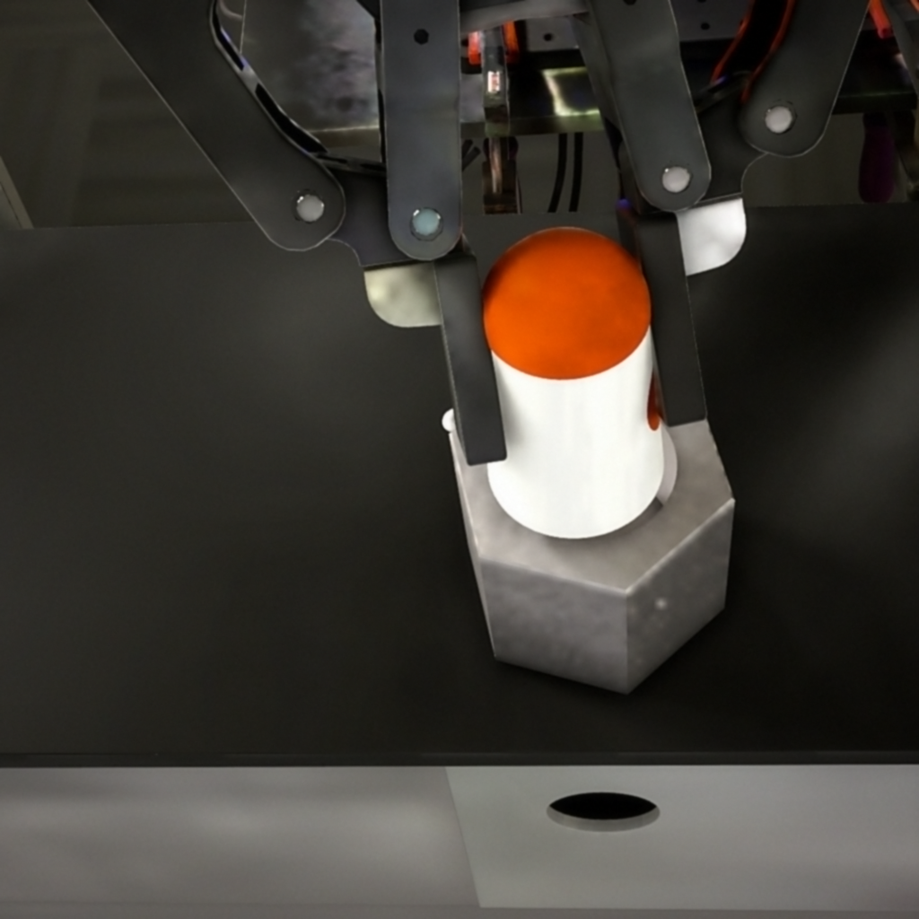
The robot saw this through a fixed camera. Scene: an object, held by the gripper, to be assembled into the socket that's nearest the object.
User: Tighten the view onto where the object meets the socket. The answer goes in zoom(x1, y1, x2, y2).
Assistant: zoom(369, 70, 919, 620)
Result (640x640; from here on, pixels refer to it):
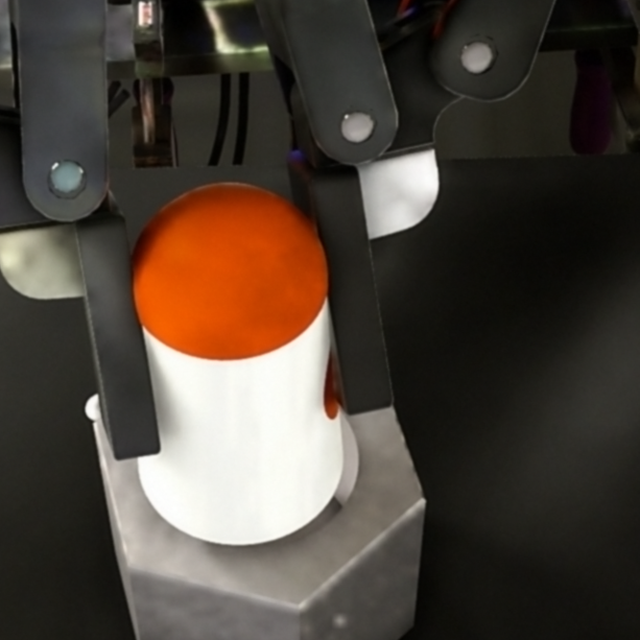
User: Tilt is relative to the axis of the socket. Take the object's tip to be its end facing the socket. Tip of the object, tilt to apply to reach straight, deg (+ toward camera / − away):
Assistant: -4.2°
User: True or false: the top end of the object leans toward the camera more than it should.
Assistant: False
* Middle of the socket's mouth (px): (255, 459)
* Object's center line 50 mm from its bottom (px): (226, 259)
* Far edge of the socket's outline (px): (251, 375)
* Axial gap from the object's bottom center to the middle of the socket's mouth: 8.3 mm
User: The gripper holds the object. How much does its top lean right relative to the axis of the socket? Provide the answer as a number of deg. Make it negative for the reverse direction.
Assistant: -0.4
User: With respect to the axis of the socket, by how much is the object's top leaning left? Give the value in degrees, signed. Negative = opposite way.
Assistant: +0.4
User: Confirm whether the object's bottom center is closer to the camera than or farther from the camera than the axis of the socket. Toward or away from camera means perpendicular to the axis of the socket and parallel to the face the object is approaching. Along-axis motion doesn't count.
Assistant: Closer
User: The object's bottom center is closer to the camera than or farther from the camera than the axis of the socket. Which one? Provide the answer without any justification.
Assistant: Closer
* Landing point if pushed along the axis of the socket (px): (242, 488)
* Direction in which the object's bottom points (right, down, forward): [0.10, 0.59, 0.80]
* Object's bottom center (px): (240, 462)
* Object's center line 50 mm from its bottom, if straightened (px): (230, 278)
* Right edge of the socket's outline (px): (358, 454)
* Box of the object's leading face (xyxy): [139, 382, 343, 547]
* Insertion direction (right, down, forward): [0.09, 0.53, 0.84]
